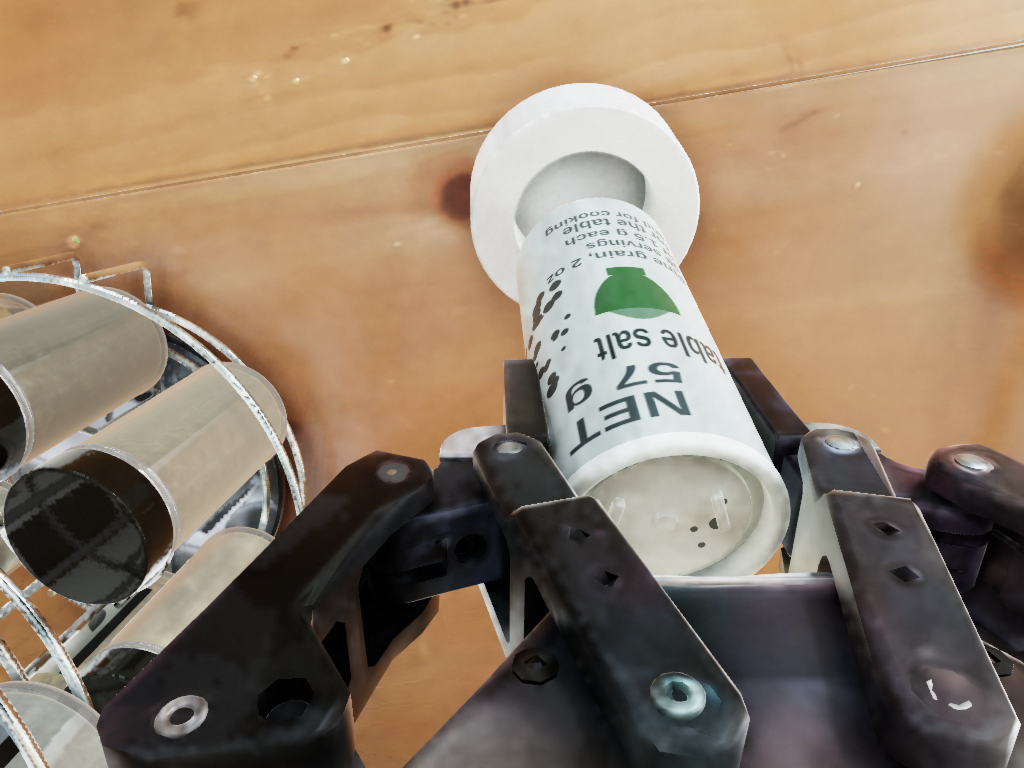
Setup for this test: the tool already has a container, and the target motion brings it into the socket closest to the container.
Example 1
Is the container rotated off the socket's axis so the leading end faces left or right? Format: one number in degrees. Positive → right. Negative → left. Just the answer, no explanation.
0
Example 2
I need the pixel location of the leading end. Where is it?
(591, 267)
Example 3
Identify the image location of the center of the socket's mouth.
(585, 221)
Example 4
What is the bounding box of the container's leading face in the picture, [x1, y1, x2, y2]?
[516, 195, 667, 331]
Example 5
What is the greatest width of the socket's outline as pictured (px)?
145
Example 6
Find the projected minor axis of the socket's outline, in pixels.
130
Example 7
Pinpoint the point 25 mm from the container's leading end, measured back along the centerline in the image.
(605, 316)
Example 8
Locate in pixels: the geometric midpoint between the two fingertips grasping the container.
(623, 399)
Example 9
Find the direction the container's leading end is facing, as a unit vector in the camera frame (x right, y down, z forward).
[-0.05, -0.60, 0.80]
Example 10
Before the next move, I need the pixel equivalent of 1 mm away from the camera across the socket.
3.1
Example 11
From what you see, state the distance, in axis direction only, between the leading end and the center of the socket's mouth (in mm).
28.3
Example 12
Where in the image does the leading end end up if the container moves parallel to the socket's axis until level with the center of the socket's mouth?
(578, 222)
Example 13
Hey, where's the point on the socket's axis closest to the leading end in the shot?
(599, 266)
